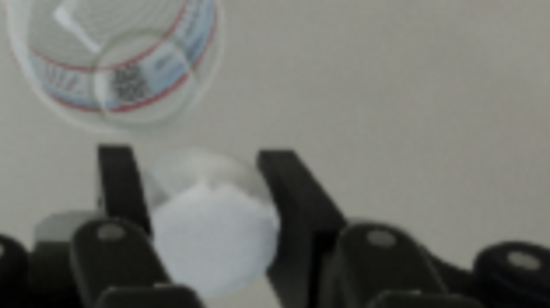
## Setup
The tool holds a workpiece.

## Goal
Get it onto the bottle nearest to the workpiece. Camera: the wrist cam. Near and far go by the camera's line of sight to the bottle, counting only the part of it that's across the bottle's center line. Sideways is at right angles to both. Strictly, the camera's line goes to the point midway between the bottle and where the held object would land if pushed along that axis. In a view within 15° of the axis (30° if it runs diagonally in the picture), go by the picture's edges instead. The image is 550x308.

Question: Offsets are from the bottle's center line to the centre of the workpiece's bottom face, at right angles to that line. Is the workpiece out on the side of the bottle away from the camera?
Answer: Yes
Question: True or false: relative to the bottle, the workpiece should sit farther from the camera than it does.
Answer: False
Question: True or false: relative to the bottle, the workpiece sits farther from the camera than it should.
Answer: True
